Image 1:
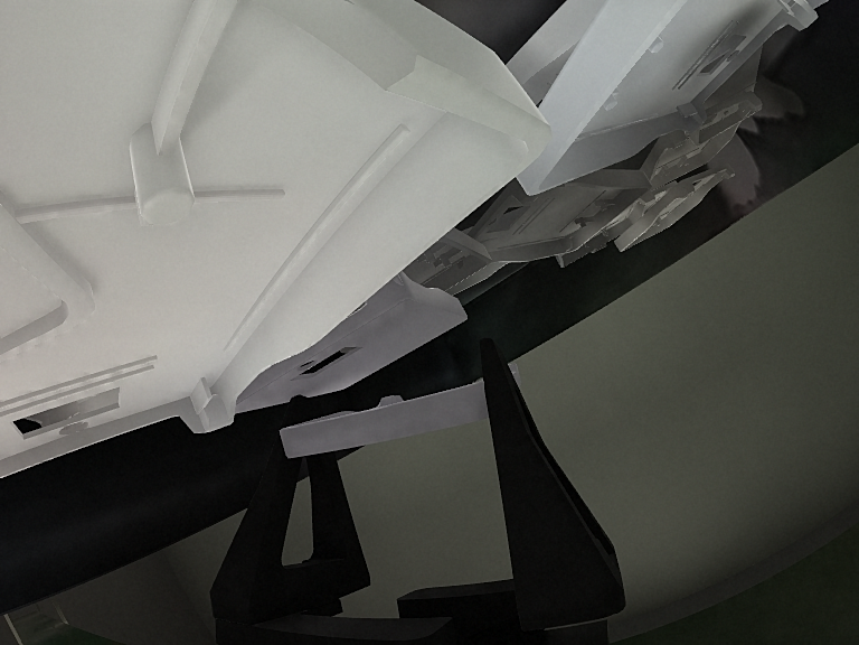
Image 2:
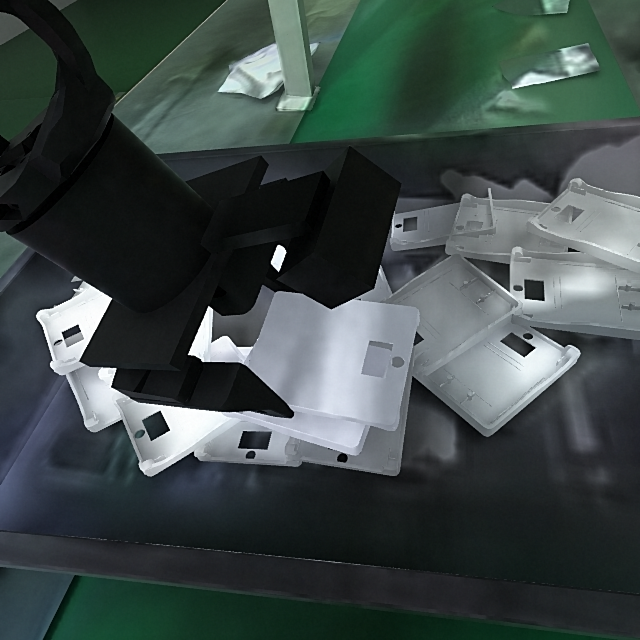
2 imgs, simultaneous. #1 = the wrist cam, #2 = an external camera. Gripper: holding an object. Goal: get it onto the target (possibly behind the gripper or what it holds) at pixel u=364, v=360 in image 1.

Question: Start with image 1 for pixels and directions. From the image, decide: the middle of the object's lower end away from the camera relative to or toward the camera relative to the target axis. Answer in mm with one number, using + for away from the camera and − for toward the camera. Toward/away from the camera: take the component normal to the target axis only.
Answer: 13.5
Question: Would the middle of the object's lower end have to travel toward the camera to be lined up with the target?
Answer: yes
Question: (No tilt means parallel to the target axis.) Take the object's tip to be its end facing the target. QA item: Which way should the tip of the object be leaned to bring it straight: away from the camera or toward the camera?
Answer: The tip should be leaned 3.5° away from the camera.
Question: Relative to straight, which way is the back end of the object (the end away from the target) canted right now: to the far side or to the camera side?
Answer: Far side
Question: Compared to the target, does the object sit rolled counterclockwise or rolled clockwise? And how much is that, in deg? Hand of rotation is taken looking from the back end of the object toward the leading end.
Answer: 3.3 degrees counterclockwise
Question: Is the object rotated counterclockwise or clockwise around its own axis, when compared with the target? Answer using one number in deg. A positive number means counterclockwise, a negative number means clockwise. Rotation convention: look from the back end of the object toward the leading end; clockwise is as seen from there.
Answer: 3.3
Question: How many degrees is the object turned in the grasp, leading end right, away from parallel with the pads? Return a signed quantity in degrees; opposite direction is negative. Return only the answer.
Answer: 0.2
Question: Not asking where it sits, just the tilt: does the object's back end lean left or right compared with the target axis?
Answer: left
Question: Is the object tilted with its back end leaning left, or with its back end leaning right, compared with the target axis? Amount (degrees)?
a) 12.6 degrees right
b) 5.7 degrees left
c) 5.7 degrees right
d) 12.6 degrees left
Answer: d
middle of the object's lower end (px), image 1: [416, 391]
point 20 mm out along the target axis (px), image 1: [391, 412]
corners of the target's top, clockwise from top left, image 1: [212, 419], [410, 297], [470, 317], [343, 389]
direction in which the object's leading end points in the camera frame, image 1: [-0.26, -0.96, 0.12]
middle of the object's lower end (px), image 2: [332, 358]
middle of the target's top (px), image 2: [306, 378]
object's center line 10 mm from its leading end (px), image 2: [328, 350]
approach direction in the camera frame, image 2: [0.15, 0.66, 0.74]
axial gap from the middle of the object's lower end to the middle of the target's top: 17.4 mm
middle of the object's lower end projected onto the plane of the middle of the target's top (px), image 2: [336, 375]
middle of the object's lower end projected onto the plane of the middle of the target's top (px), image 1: [395, 350]
